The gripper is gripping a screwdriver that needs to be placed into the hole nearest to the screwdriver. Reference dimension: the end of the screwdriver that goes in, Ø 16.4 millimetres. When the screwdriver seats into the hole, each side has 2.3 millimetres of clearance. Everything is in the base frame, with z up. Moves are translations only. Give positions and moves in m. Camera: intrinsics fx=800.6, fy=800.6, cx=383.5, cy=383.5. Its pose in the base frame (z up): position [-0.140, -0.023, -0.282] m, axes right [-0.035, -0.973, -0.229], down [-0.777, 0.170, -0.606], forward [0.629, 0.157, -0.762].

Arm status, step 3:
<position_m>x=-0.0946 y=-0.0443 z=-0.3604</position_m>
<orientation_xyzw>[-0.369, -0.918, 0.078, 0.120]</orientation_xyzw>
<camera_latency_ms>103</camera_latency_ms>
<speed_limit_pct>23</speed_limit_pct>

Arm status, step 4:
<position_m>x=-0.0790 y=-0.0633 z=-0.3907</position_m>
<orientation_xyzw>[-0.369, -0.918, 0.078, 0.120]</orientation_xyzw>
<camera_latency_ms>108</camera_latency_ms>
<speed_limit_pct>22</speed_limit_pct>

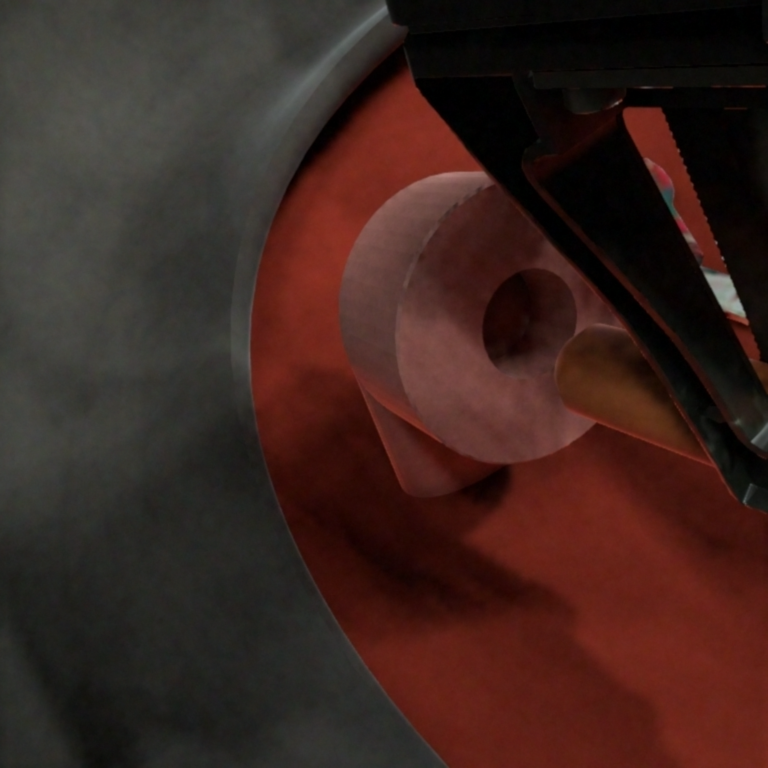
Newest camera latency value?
108 ms
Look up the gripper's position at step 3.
x=-0.0946 y=-0.0443 z=-0.3604
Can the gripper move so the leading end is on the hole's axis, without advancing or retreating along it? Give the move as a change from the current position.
x=0.0029 y=-0.0014 z=0.0033
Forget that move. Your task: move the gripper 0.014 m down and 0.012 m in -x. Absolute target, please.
x=-0.0910 y=-0.0633 z=-0.4047
